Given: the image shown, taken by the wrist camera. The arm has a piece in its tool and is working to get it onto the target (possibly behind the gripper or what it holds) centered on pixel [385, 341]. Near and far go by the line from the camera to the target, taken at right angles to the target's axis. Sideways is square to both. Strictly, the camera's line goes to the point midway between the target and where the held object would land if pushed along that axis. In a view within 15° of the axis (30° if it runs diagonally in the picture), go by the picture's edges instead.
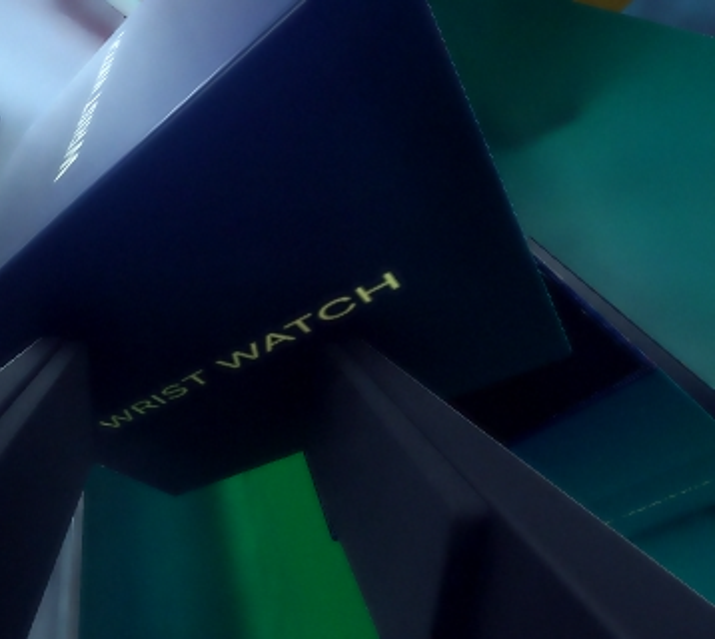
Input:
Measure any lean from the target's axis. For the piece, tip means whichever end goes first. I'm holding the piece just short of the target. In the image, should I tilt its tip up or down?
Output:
Up

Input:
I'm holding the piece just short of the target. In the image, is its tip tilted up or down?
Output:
Down

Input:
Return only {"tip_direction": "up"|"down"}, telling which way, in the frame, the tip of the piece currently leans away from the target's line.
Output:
{"tip_direction": "down"}

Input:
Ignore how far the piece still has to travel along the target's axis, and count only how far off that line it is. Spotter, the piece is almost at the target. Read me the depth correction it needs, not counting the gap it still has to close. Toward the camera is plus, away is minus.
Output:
+6 mm

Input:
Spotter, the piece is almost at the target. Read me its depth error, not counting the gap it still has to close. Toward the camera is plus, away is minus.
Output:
-6 mm

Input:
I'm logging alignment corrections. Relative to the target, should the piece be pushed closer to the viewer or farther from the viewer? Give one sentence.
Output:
It should be pushed closer to the viewer.

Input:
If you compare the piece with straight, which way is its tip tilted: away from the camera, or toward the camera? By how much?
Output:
Away from the camera, 3 degrees

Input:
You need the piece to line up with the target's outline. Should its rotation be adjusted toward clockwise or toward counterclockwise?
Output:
It should be adjusted toward counterclockwise.

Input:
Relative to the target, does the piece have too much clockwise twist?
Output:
Yes.
